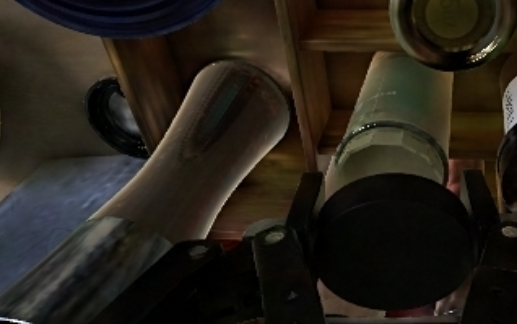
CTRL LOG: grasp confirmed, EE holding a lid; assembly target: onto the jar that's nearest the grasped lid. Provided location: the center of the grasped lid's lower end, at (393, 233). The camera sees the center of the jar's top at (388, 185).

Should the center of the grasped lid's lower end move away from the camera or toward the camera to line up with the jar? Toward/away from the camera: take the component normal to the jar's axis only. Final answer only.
away
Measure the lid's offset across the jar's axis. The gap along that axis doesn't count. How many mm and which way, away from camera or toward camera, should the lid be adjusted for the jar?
14.0 mm away from the camera.
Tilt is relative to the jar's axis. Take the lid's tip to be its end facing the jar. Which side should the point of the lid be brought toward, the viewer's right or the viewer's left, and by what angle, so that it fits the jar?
The viewer's right, 8°
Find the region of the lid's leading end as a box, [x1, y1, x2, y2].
[315, 172, 470, 283]
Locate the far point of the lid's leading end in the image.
(382, 283)
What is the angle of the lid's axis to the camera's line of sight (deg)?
45
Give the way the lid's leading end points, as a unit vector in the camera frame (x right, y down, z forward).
[-0.01, -0.59, 0.81]
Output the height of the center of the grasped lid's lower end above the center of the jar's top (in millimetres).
39.5
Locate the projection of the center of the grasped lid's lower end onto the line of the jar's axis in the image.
(372, 259)
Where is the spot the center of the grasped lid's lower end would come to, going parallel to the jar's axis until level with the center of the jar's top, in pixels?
(405, 160)
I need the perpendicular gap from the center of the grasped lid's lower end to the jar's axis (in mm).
14.9
